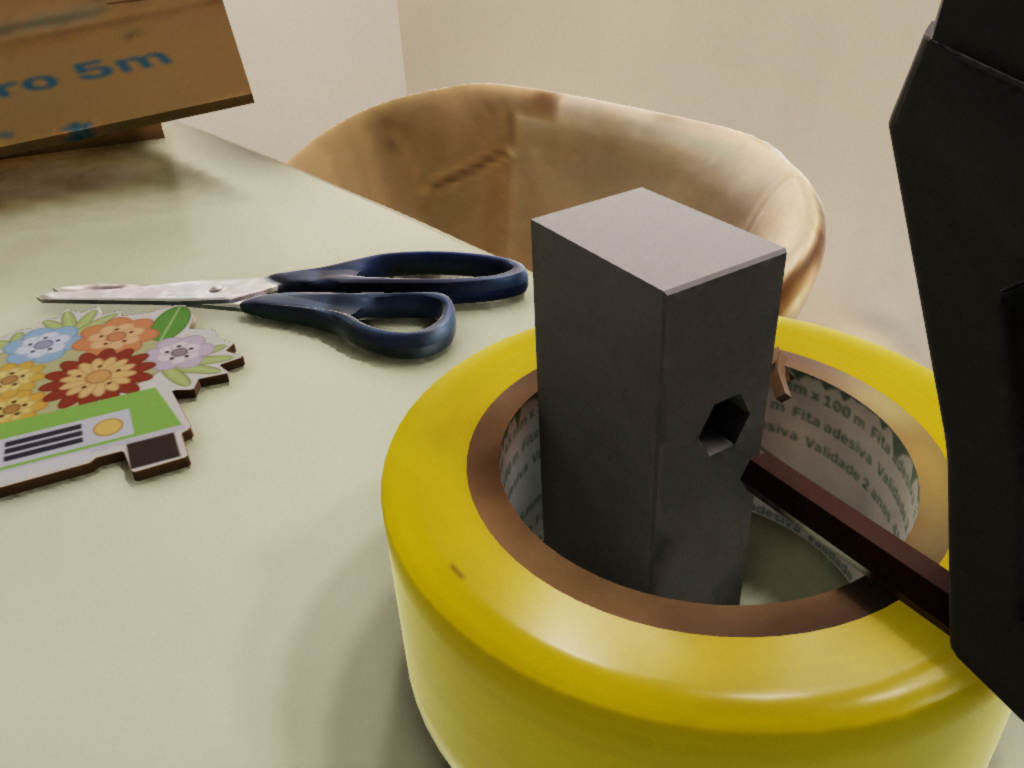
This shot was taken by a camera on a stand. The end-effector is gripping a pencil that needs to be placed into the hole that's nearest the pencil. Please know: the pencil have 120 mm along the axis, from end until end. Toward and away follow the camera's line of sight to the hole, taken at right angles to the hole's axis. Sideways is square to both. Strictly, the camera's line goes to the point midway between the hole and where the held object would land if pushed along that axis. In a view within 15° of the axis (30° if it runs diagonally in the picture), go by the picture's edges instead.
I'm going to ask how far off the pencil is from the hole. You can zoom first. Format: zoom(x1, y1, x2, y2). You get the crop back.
zoom(610, 260, 920, 570)
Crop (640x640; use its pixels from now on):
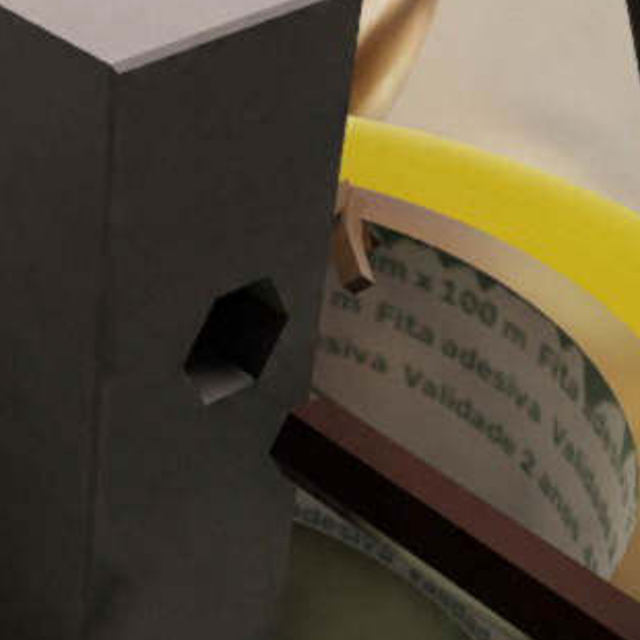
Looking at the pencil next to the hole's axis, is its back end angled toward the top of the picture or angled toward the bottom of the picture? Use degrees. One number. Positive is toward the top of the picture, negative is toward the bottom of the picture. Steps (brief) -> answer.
Leading end at [302, 434]
20 mm back along its center line: [499, 570]
If it were straight, that would be at [501, 572]
The difference has a component of 0.8 px toward the top of the picture
At about 13.56 px/mm, that's 0.8 / 13.56 = 0.1 mm
Its back end leans asin(0.1 / 20) = 0° that way
Answer: 0
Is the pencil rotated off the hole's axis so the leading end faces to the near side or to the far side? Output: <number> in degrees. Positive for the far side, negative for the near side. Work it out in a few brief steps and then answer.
If it were straight, the pencil would be seen about 59° from end-on
It's seen about 58° from end-on
Its back end leans 59 - 58 = 1° to the near side, so its leading end points to the far side
Answer: 1
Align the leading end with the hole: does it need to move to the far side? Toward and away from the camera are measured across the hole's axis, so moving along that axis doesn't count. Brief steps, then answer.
Leading end at [302, 434], hole at [236, 341]
Gap along the axis ≈ 7.9 mm
Pushed straight in, it lands at [233, 387]
Its miss has a component of 24.3 px to the far side
Scale that way ≈ 6.68 px/mm
Offset = 24.3 / 6.68 = 3.6 mm
Answer: No
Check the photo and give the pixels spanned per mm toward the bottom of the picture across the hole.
12.0
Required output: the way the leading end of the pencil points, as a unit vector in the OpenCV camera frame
[-0.52, -0.43, 0.74]
